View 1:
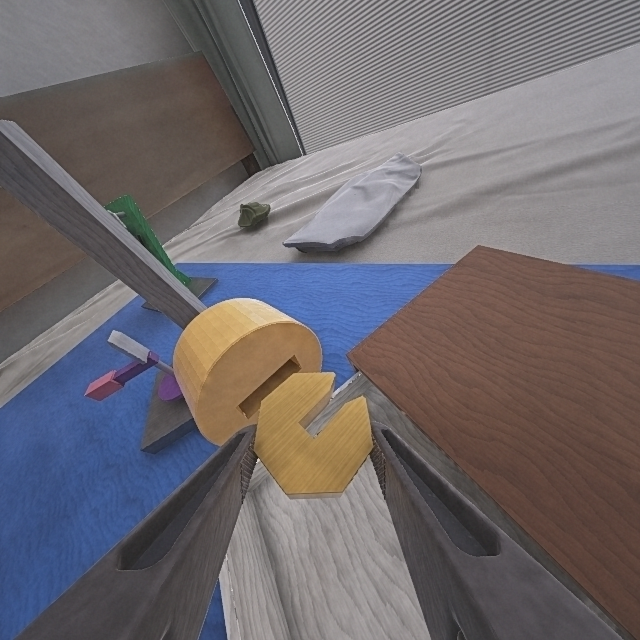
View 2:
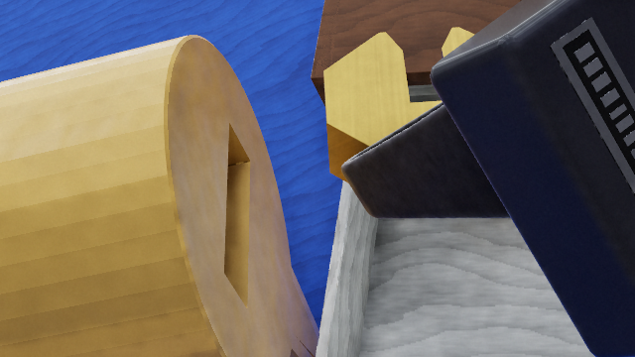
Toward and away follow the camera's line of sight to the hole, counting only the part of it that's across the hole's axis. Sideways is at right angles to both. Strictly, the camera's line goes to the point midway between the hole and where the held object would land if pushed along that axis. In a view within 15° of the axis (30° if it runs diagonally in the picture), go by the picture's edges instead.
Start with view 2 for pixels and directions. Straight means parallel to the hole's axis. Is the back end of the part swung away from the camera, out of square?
Yes
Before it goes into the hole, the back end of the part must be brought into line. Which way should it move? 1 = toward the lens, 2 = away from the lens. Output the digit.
1
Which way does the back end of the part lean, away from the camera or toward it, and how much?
Away from the camera, 11 degrees.
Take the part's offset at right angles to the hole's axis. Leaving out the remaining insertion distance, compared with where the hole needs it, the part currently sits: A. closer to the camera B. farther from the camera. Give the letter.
A
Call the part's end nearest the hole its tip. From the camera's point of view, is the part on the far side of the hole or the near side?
The near side
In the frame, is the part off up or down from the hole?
up
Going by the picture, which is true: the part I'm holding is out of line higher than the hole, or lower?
higher
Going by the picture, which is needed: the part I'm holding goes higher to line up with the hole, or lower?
lower
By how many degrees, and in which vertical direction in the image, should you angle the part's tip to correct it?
9° down
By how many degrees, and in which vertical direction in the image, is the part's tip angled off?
9° up
